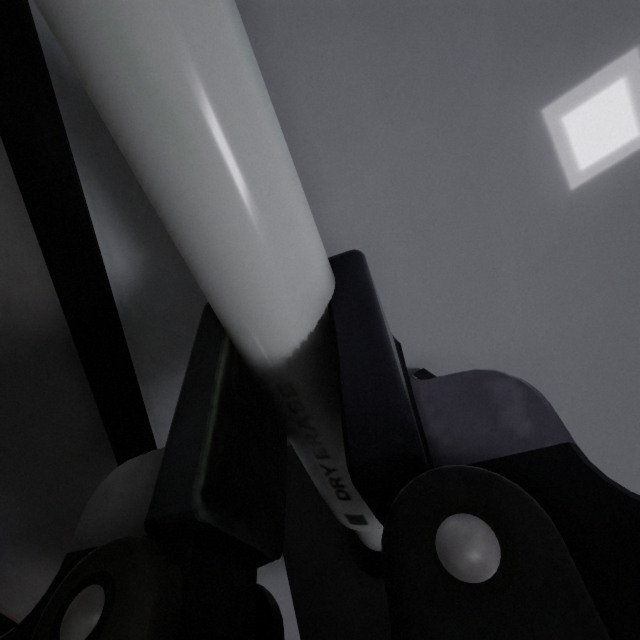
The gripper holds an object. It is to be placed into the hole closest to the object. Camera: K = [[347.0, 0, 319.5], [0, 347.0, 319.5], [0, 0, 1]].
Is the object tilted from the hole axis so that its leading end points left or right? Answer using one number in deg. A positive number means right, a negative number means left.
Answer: -1.3
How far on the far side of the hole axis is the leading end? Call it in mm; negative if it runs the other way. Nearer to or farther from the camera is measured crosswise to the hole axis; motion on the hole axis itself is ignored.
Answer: 1.5
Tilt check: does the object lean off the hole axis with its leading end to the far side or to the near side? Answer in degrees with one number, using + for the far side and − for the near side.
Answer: 8.2
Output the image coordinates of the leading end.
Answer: (383, 523)
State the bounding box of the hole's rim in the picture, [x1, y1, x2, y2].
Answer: [347, 493, 431, 579]
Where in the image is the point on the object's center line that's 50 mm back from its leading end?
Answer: (311, 369)
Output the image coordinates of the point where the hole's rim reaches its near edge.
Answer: (408, 572)
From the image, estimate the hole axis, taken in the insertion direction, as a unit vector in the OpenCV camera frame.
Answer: [0.40, 0.85, 0.34]
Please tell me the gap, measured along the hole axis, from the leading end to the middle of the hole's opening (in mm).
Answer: 1.3 mm
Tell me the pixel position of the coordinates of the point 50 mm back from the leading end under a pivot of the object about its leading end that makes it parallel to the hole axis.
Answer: (296, 355)
